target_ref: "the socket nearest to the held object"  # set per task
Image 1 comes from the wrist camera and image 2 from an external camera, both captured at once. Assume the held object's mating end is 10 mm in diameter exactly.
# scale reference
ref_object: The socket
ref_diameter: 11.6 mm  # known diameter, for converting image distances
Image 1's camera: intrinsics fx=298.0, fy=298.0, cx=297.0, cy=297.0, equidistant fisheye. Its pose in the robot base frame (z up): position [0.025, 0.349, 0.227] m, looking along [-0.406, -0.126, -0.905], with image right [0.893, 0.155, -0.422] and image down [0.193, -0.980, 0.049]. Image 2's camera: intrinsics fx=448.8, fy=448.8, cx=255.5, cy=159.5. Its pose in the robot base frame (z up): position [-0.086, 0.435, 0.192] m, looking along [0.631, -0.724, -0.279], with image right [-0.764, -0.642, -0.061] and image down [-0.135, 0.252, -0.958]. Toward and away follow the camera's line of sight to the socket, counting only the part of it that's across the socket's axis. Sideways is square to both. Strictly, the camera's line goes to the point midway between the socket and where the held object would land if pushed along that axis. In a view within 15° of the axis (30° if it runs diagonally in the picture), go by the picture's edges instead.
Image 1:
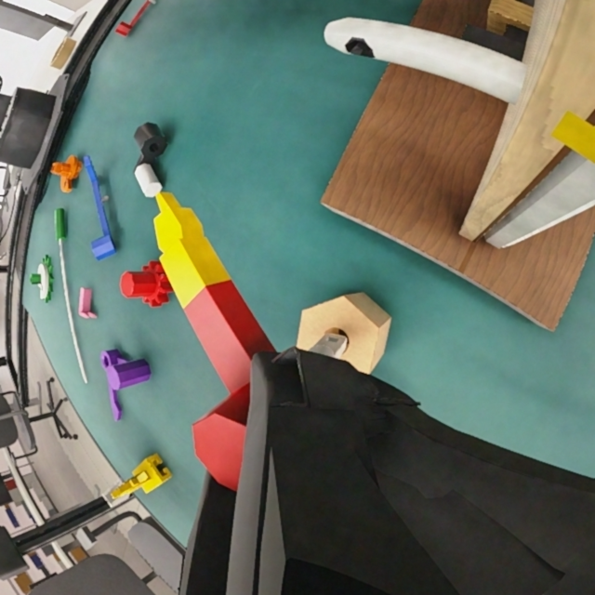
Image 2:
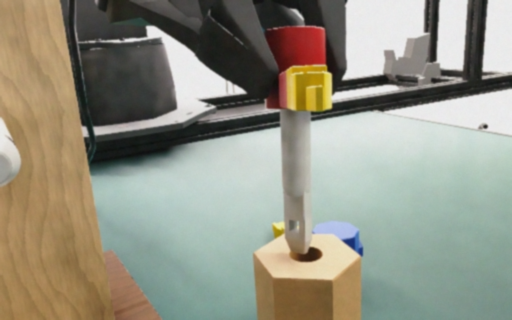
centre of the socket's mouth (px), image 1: (335,341)
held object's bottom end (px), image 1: (338,337)
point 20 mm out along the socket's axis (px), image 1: (316,352)
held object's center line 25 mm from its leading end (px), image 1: (318,361)
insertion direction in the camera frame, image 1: [0.42, -0.05, 0.91]
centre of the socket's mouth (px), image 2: (305,254)
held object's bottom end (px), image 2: (298,252)
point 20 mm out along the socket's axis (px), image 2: (304,200)
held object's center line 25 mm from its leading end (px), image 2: (296,180)
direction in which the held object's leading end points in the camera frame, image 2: [0.04, 0.99, 0.14]
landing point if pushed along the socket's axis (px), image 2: (298,255)
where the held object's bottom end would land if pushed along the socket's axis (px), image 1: (339,336)
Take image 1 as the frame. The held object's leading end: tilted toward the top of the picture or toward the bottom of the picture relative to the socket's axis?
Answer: up
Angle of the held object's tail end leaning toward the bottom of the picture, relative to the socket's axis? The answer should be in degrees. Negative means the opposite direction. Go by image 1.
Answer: 8
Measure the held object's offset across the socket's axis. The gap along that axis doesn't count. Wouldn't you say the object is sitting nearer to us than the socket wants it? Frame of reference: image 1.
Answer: Yes
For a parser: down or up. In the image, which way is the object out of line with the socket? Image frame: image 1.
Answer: up
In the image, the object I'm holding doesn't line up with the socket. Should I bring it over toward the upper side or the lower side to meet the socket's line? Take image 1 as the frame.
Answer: lower
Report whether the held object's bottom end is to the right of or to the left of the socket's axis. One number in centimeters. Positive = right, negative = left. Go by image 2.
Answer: -0.24
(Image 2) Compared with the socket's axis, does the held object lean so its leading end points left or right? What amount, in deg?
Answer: 1° left
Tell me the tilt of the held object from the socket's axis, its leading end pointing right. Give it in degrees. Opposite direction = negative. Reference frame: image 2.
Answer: -1
